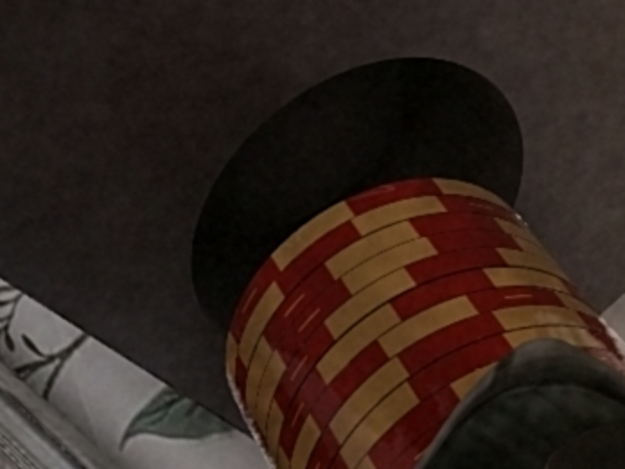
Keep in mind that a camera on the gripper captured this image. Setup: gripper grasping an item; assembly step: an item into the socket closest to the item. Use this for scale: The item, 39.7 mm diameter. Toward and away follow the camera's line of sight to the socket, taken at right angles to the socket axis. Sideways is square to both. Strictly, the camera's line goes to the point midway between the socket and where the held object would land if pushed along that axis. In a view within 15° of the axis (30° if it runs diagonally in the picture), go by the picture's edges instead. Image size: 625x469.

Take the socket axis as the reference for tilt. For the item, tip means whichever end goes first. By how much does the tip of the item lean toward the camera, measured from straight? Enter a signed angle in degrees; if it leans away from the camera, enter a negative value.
-4°

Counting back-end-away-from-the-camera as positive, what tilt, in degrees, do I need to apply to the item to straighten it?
4 degrees

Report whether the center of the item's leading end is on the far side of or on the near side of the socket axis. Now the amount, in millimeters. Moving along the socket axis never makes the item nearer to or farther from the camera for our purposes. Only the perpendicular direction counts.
Far side, 1.9 mm

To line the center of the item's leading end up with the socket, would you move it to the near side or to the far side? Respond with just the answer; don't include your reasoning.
Near side

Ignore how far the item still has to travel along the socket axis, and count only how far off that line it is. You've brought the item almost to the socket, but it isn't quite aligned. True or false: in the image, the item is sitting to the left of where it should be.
True

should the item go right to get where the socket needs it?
yes

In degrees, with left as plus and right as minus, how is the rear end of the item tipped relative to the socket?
+2°

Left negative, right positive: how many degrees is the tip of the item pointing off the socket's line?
2°
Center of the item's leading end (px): [383, 320]
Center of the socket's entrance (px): [362, 219]
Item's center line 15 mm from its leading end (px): [438, 401]
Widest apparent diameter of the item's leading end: 337 px
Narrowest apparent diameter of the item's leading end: 232 px
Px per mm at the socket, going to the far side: 5.6
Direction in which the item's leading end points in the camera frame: [-0.35, -0.62, 0.70]
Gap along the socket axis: 13.3 mm
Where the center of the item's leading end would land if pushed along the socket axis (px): [334, 253]
